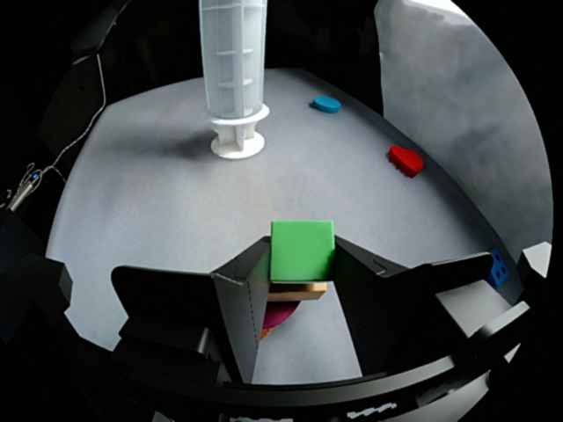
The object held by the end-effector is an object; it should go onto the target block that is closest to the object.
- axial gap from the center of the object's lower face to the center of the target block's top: 9.0 mm
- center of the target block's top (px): (277, 274)
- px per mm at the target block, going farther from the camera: 1.6
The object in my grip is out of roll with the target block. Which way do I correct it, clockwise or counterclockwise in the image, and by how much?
Counterclockwise, by 2°.
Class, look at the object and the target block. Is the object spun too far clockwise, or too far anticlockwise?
clockwise
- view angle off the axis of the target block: 21°
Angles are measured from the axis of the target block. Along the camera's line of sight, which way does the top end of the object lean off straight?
Toward the camera
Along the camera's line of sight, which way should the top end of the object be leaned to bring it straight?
Away from the camera
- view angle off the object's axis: 9°
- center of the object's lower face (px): (298, 258)
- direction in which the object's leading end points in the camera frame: [0.02, 0.36, 0.93]
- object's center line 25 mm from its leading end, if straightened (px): (306, 235)
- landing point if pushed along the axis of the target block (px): (296, 264)
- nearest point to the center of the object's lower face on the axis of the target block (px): (277, 269)
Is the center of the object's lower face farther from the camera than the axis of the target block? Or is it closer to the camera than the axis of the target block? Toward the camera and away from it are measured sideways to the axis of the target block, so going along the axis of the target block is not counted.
farther
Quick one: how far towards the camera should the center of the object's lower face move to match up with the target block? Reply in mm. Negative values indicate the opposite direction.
9.1
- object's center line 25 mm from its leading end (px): (302, 250)
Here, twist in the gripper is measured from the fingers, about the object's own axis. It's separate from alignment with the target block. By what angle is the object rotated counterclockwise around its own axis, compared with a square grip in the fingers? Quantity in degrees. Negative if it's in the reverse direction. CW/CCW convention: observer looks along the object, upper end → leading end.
-2
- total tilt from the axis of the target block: 18°
